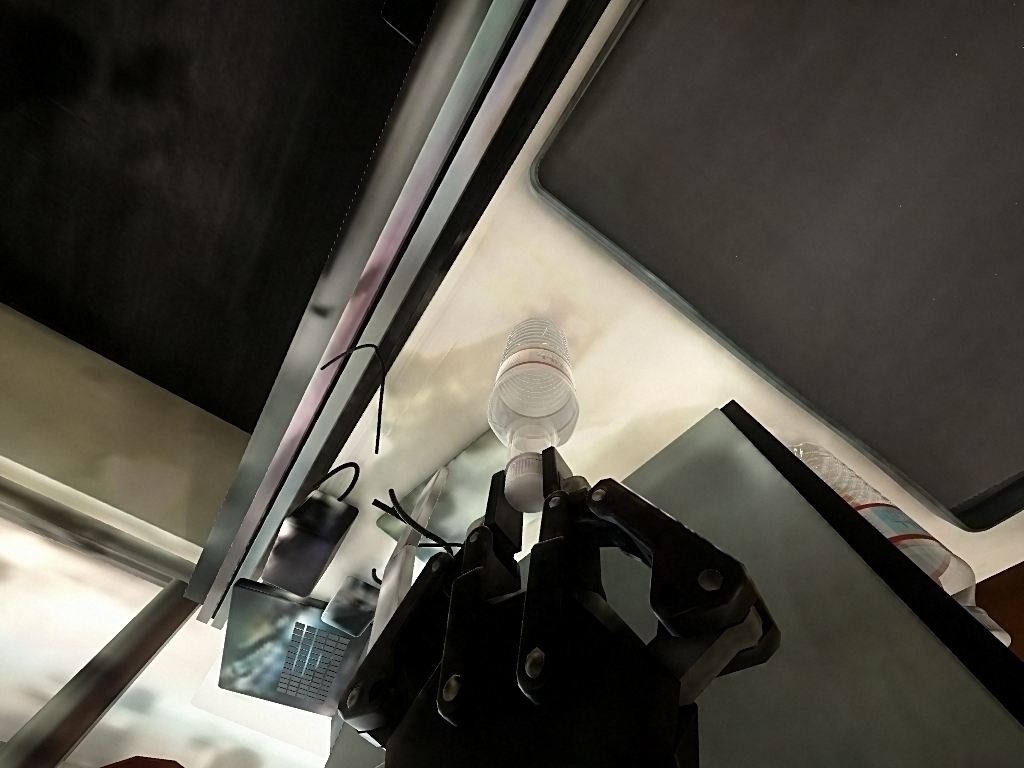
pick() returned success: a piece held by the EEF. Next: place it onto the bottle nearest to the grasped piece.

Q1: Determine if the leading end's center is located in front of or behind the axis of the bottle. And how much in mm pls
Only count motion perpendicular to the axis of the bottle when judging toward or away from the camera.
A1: Behind, 3.7 mm

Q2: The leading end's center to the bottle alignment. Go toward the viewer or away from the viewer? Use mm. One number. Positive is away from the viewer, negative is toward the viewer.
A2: -3.7

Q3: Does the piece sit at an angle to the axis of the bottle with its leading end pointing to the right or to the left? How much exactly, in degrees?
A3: Left, 1.4°

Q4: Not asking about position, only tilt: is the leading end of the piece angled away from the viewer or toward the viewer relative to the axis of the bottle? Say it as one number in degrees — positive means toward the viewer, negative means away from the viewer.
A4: 0.2

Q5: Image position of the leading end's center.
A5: (530, 472)

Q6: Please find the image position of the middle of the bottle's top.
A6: (530, 454)

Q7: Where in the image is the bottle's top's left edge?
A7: (510, 453)

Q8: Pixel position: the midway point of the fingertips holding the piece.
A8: (531, 472)

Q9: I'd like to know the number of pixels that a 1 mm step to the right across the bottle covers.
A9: 1.8

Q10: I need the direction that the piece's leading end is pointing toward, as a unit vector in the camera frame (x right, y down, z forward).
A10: [0.05, -0.43, 0.90]

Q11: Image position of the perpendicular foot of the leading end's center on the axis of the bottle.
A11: (530, 466)

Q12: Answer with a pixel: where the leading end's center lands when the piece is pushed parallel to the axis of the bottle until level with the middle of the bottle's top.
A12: (531, 460)

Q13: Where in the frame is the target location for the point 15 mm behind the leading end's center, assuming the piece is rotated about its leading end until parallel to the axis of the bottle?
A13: (529, 492)
